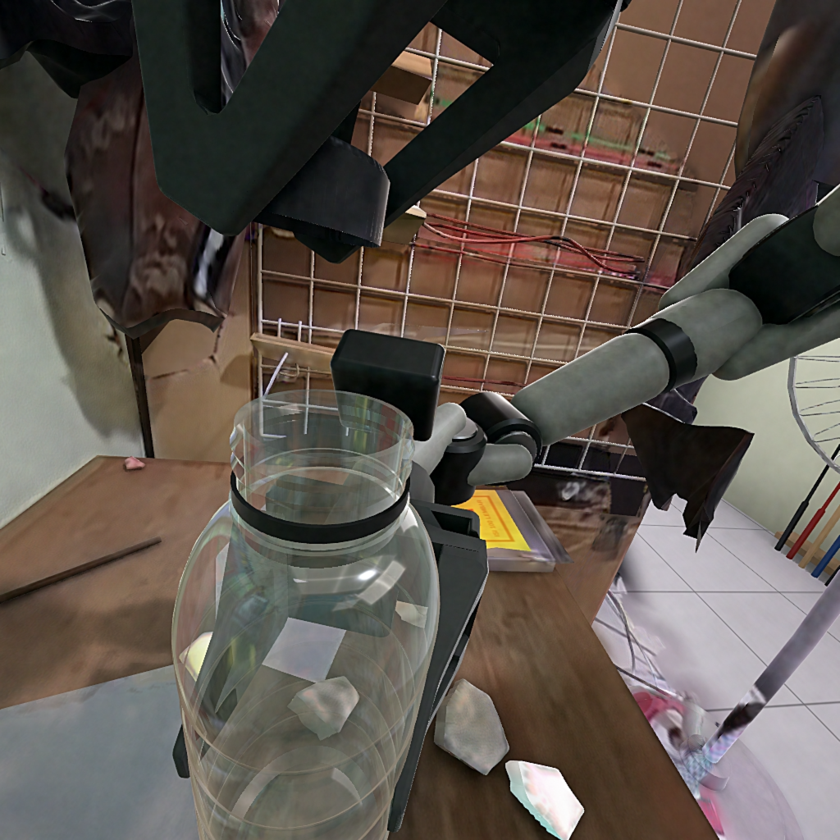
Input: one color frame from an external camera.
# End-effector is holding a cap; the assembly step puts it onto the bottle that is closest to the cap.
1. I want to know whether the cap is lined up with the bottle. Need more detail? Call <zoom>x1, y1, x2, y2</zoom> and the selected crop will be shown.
<zoom>40, 10, 560, 530</zoom>
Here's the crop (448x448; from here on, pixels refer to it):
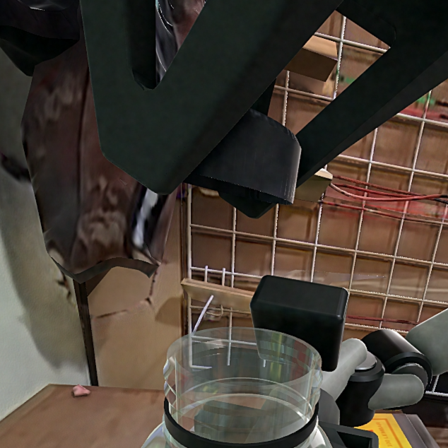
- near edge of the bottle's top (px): (252, 389)
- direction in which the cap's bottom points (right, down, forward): [-0.20, 0.92, 0.32]
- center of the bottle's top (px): (248, 351)
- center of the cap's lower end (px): (216, 186)
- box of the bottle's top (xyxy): [166, 326, 320, 389]
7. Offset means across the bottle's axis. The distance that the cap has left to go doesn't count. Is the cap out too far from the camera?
Yes
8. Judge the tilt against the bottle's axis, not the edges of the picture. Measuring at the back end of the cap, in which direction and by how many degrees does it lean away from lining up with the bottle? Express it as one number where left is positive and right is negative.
-4°
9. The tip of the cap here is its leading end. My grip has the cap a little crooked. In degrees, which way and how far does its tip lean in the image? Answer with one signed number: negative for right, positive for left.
4°
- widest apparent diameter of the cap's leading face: 173 px
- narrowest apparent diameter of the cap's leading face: 12 px
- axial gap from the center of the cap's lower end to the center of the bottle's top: 0.036 m
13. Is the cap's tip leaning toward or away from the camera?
It's leaning toward the camera.
